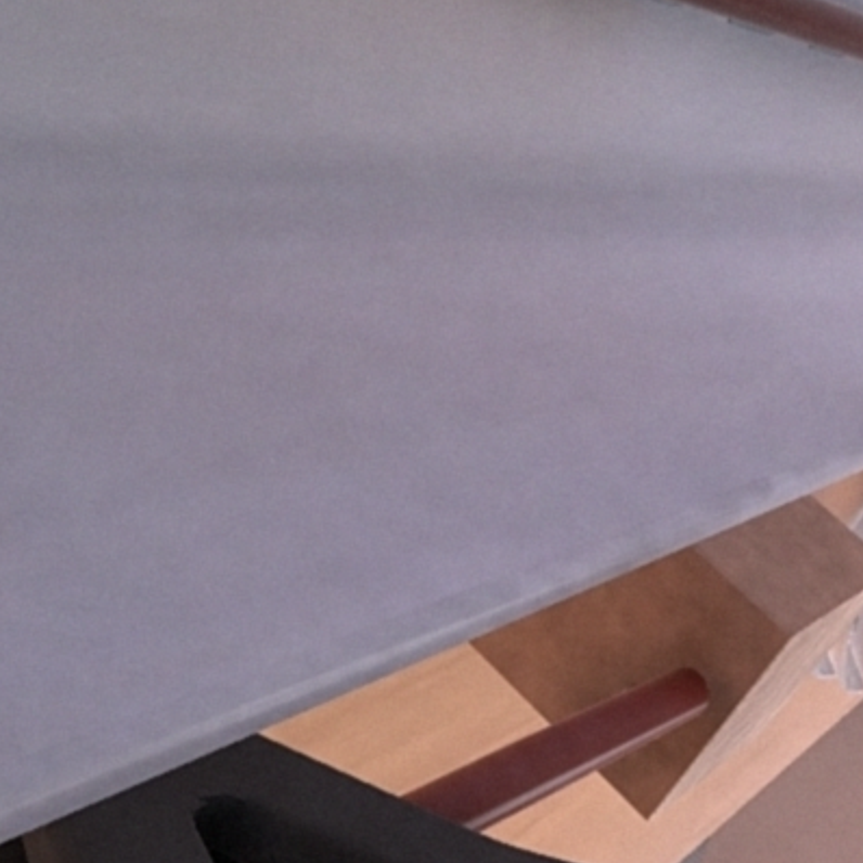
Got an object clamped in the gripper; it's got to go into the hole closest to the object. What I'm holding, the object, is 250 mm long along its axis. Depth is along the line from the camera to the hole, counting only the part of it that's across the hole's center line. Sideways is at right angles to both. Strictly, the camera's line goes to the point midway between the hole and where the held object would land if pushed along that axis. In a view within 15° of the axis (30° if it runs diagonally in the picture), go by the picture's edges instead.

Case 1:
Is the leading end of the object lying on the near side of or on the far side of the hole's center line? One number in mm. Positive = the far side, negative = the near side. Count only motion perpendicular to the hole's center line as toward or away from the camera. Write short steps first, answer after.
Leading end at (686, 691), hole at (643, 711)
Gap along the axis ≈ 2.4 mm
Pushed straight in, it lands at (695, 686)
Its miss has a component of 57.8 px to the near side
Scale that way ≈ 6.5 px/mm
Offset = 57.8 / 6.5 = 8.9 mm
Answer: -8.9
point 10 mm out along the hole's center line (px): (604, 736)
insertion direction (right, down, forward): [0.43, -0.13, 0.89]
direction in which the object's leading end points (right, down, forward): [0.46, -0.08, 0.89]
